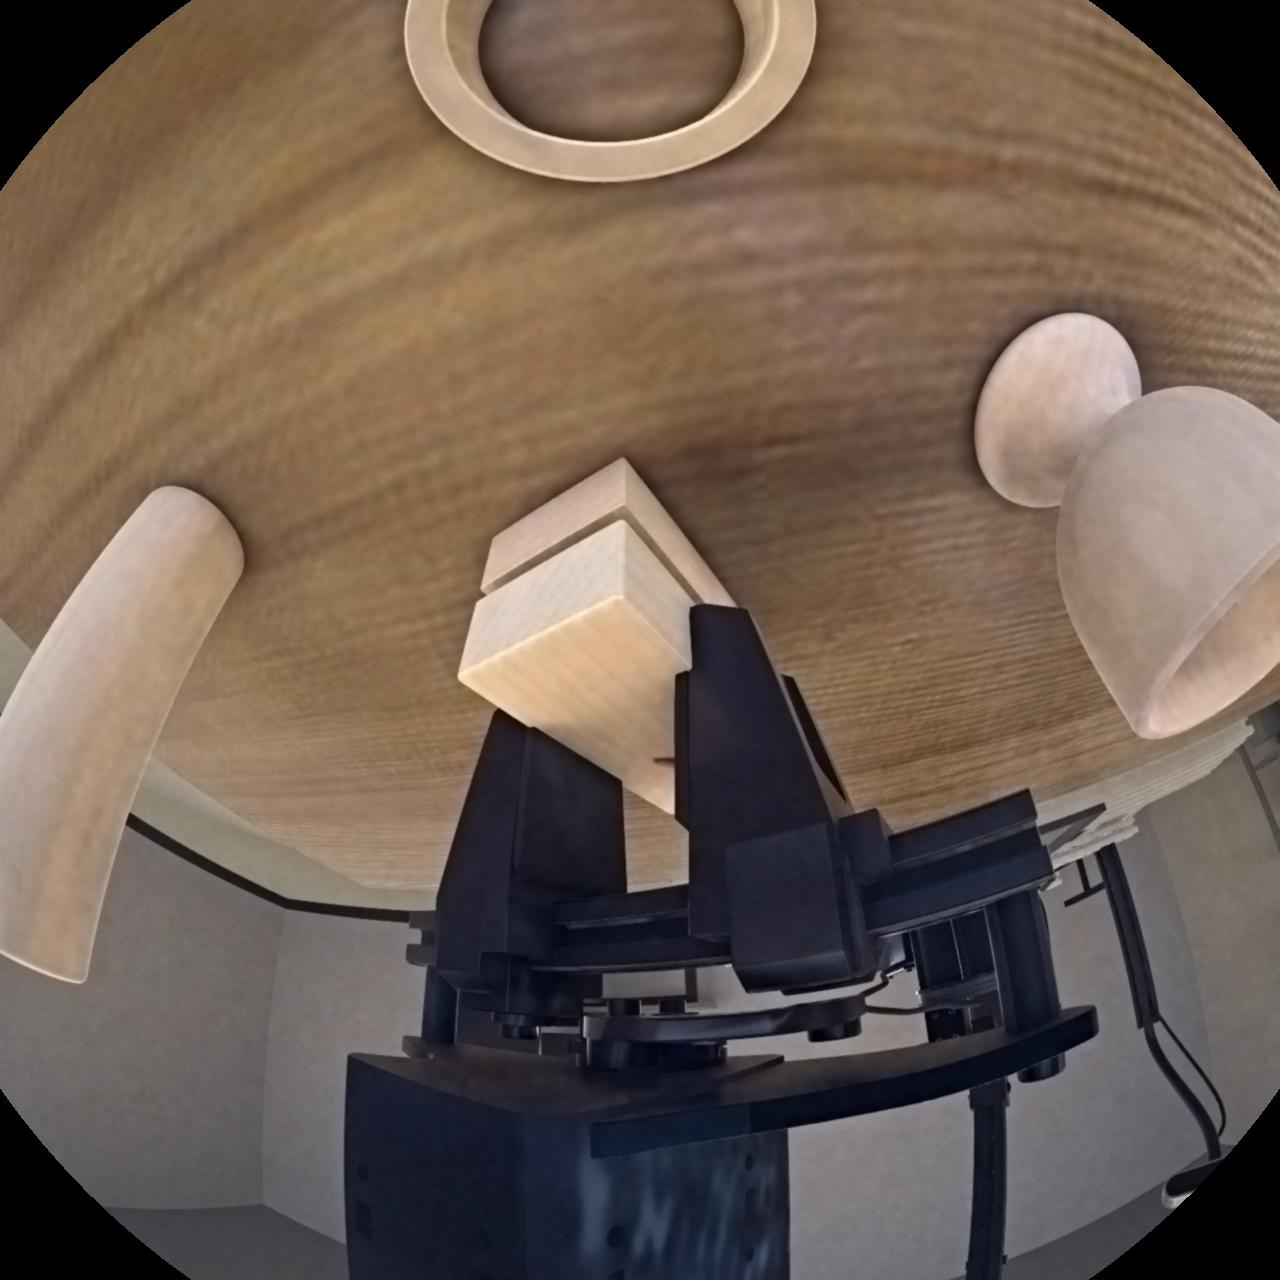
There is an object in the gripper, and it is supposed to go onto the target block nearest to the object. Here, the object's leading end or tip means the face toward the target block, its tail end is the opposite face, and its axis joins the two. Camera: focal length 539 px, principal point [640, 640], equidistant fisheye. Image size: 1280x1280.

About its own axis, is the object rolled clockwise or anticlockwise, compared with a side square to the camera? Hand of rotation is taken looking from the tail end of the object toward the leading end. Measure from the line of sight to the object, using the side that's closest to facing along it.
Anticlockwise
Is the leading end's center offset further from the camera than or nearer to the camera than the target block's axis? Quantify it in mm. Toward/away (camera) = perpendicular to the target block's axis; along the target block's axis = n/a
1.9 mm nearer
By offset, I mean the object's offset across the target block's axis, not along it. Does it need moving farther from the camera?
Yes.
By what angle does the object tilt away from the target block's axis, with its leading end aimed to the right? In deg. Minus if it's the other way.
1
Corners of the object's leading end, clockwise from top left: [474, 600], [622, 514], [786, 712], [668, 753]
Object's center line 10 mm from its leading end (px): [653, 711]
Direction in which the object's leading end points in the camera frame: [-0.01, -0.76, 0.65]
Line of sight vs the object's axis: 52°
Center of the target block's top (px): [648, 650]
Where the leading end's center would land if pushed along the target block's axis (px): [650, 643]
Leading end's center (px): [651, 665]
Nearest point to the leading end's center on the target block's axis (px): [650, 671]
